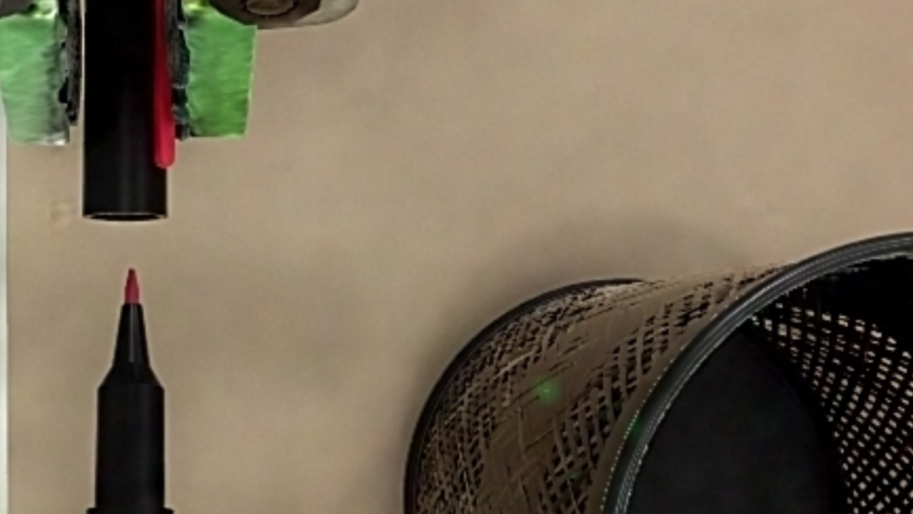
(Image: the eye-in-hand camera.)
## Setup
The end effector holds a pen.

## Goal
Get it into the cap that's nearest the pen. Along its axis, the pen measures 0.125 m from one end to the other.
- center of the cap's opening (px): (125, 217)
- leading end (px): (132, 268)
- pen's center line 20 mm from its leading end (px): (130, 421)
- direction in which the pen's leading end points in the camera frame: [0.00, -0.96, 0.28]
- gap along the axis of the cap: 6.1 mm
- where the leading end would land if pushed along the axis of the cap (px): (132, 220)
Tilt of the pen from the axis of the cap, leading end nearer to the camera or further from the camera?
further
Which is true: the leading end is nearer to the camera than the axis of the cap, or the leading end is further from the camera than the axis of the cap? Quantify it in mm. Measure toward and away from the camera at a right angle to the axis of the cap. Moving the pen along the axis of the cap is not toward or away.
Can't tell exactly from this view: somewhere between 6.0 mm nearer and 6.0 mm further. A closer look or another angle would help.
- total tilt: 14°
